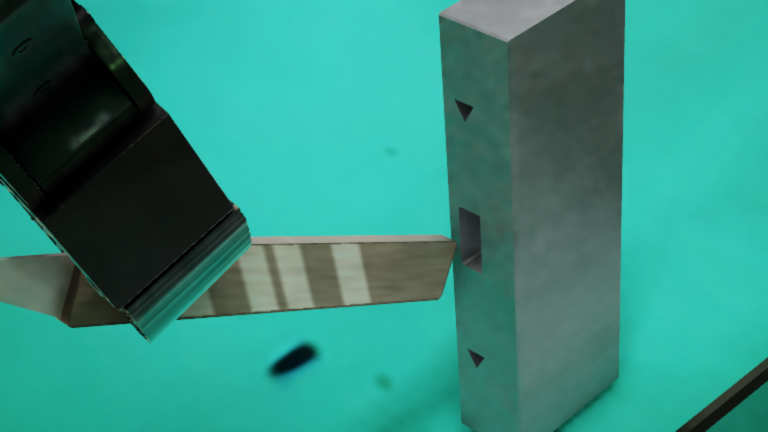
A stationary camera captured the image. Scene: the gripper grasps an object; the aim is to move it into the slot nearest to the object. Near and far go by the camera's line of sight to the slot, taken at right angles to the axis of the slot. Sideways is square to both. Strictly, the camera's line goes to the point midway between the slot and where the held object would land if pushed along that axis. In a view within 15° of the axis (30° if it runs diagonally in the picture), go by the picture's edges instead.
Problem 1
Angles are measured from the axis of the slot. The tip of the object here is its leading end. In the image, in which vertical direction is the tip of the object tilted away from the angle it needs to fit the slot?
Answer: Down

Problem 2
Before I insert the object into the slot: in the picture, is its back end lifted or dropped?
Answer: Lifted

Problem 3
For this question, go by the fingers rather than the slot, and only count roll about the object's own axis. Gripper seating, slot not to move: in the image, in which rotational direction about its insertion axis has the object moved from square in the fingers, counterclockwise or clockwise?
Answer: Counterclockwise

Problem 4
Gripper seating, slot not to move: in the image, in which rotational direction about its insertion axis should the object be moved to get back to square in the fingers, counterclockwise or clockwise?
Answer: Clockwise

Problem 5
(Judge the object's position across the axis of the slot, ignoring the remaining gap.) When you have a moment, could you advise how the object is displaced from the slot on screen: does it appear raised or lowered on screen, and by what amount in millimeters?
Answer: Lowered, 1.3 mm

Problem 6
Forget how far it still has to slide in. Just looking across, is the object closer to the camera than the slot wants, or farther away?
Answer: farther away

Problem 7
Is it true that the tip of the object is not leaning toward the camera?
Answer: Yes
